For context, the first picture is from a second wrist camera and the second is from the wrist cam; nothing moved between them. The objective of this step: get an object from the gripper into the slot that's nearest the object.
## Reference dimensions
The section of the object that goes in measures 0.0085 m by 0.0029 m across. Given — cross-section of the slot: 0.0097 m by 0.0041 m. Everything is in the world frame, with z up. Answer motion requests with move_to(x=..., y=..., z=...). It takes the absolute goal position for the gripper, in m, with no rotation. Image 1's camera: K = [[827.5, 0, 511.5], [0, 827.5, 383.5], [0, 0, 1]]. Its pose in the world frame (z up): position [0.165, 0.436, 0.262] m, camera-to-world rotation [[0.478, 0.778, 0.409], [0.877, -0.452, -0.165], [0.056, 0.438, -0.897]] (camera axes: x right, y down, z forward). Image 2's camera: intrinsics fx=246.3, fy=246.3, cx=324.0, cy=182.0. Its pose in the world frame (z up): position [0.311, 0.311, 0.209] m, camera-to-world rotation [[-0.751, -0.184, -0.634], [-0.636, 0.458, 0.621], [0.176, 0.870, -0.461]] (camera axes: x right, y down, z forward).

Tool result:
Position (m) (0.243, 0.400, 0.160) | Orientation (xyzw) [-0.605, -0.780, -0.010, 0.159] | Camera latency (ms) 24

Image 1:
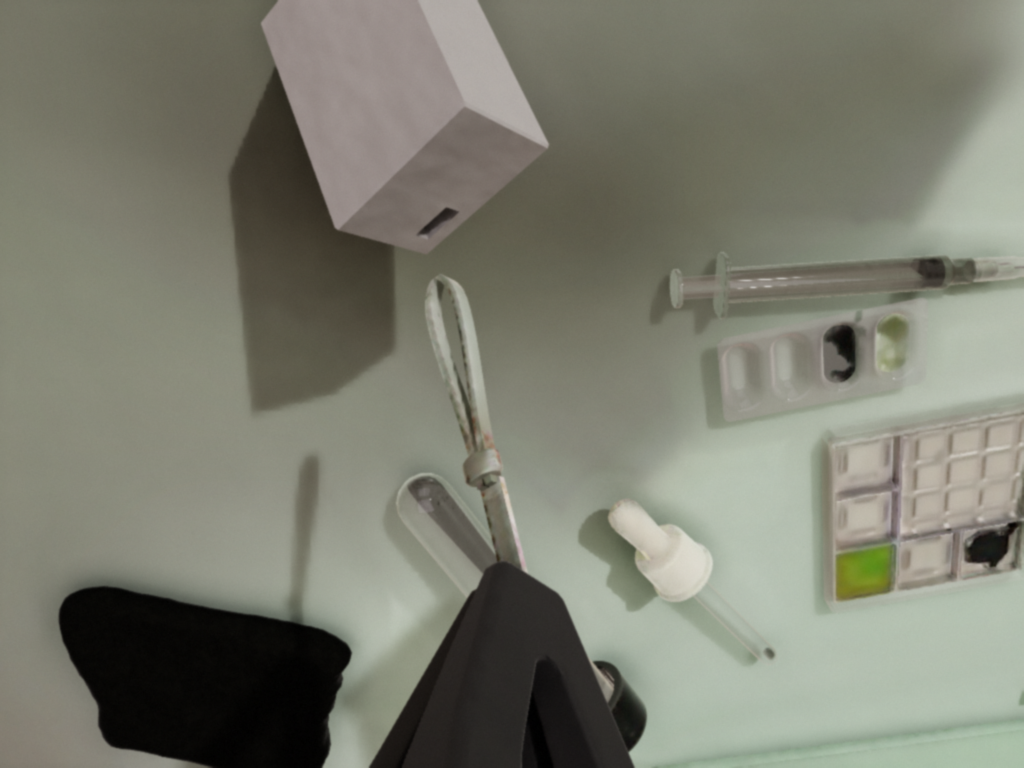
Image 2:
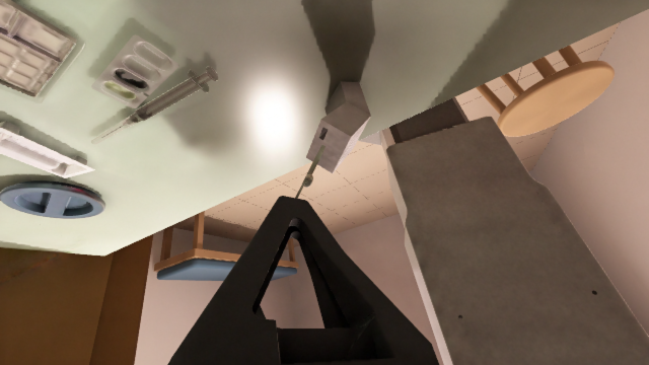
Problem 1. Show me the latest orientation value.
[-0.605, -0.780, -0.010, 0.159]
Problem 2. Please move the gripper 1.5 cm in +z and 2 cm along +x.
move_to(x=0.263, y=0.400, z=0.175)
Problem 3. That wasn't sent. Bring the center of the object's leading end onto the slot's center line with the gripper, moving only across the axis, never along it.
move_to(x=0.248, y=0.402, z=0.155)
